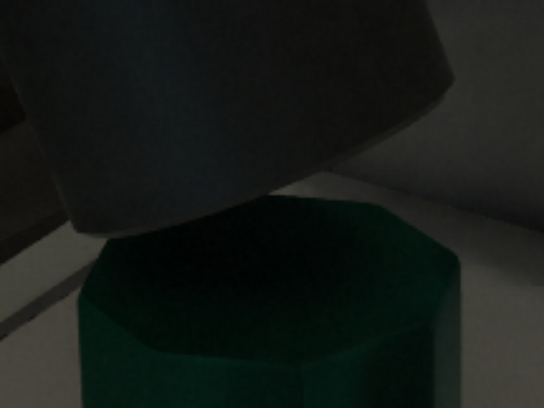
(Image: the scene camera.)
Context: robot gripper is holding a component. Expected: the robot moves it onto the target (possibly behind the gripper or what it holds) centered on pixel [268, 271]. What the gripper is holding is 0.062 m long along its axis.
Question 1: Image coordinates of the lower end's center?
(266, 159)
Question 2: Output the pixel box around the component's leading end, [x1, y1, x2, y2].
[76, 79, 457, 242]
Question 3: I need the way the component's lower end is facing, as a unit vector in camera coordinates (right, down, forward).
[0.37, 0.90, 0.24]
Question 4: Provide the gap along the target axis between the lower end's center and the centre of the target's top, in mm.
13.0 mm
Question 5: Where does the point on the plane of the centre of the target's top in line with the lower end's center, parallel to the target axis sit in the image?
(269, 270)
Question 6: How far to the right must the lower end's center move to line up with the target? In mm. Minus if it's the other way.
-0.1
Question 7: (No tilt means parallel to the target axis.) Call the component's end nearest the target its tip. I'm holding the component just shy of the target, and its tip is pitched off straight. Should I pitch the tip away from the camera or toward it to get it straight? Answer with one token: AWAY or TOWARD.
AWAY
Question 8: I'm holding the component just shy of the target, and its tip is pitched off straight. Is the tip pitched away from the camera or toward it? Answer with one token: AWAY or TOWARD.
TOWARD
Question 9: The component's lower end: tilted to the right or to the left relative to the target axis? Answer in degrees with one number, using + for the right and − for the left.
20.1
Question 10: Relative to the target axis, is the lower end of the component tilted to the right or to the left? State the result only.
right
